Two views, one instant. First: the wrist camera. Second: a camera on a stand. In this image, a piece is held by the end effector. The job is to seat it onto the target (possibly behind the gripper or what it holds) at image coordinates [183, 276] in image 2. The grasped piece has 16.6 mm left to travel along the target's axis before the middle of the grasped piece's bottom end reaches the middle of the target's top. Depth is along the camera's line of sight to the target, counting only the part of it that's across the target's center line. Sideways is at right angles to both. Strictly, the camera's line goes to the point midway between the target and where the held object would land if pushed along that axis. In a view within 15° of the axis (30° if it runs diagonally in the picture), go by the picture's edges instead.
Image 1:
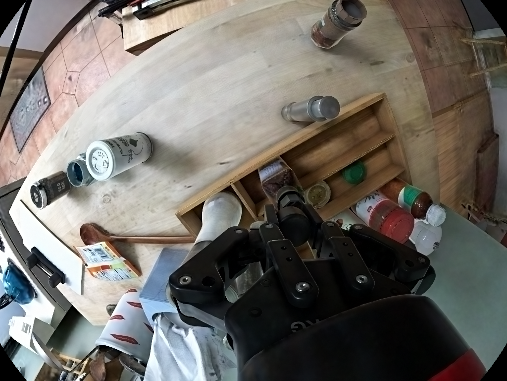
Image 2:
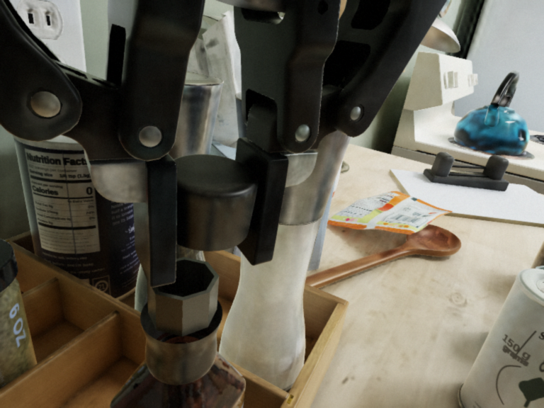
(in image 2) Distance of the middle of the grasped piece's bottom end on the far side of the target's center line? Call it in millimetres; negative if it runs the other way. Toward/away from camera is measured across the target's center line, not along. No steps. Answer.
4.3

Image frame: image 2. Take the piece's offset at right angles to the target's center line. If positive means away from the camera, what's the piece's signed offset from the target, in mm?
+4.3 mm

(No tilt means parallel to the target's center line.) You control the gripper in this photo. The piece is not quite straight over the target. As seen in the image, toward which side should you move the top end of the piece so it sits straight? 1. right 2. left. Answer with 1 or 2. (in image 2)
2

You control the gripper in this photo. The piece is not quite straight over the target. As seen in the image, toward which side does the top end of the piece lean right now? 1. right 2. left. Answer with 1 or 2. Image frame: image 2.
1

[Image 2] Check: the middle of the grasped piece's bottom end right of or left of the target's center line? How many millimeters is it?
6.5 mm right

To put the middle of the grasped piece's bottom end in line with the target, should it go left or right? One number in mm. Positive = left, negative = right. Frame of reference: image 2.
6.5

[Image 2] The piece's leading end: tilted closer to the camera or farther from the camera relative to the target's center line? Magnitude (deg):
5° farther

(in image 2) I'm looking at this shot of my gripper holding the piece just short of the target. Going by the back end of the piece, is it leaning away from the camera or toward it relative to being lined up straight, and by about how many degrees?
Toward the camera, 5°

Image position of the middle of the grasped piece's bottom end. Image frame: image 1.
(289, 222)

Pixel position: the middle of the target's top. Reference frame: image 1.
(294, 211)

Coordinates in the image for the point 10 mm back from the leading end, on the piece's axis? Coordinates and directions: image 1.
(292, 227)

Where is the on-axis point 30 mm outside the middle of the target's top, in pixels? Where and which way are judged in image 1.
(303, 228)

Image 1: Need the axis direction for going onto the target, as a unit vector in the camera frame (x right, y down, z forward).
[-0.04, -0.33, 0.94]

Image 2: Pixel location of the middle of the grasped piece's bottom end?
(206, 224)

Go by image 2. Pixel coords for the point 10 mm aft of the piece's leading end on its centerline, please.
(209, 197)

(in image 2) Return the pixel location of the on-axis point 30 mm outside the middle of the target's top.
(185, 190)

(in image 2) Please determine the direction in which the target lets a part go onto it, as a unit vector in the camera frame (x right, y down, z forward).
[-0.12, 0.90, 0.42]

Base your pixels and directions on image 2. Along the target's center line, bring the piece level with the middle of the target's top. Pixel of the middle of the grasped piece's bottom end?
(204, 268)

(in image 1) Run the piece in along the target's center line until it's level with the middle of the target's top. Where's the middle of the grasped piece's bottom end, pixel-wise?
(285, 213)
